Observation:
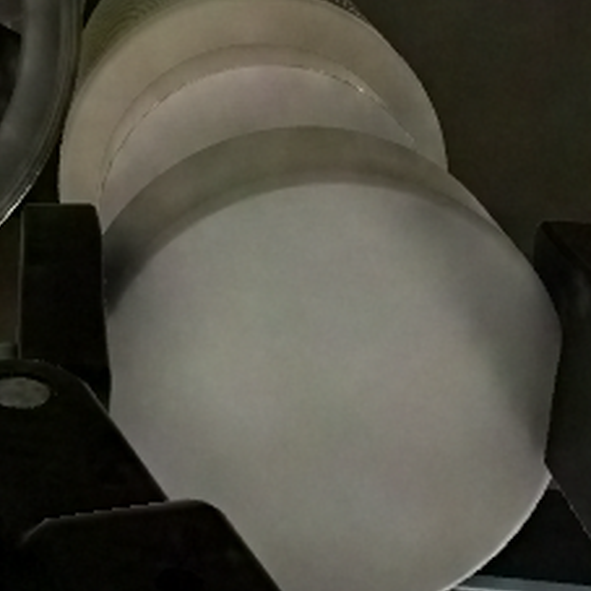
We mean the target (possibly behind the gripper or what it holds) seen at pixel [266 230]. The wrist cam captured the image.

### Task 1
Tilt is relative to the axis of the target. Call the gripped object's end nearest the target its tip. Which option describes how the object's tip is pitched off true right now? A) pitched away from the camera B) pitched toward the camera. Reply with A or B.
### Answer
B
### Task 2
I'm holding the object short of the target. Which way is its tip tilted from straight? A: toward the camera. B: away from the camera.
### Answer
A
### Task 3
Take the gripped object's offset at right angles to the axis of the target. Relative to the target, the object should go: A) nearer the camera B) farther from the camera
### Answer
A
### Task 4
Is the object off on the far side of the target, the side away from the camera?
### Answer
Yes
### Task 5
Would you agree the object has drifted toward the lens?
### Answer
No
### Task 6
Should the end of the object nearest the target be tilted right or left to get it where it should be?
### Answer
right
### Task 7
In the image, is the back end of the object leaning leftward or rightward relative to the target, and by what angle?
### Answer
Rightward, 2°
